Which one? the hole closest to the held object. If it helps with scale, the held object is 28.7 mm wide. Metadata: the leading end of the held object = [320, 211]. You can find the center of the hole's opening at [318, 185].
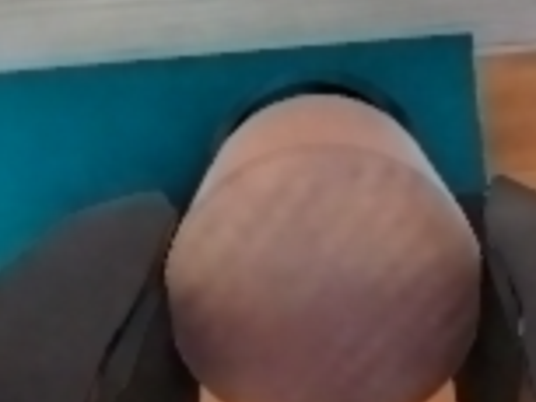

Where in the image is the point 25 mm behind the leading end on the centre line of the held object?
[324, 287]
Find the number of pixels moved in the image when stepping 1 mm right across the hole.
7.6
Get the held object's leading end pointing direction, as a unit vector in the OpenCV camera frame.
[-0.03, -0.39, 0.92]
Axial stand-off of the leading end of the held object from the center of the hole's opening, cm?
Can't tell exactly from nearly end-on: probably 0.2 to 1.3 cm. A side view would settle it.
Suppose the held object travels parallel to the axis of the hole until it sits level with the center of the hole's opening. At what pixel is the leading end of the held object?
[319, 207]
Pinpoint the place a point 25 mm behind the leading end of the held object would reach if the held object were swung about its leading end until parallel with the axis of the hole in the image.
[329, 233]
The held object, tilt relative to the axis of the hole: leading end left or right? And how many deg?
Right, 1°
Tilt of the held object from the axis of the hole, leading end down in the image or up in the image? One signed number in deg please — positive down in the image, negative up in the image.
-12
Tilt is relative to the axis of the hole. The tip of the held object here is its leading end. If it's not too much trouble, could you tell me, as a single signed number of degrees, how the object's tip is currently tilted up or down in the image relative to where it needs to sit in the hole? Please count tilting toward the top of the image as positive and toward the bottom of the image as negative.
+12°
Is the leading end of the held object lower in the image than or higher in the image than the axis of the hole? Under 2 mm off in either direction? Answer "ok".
Lower
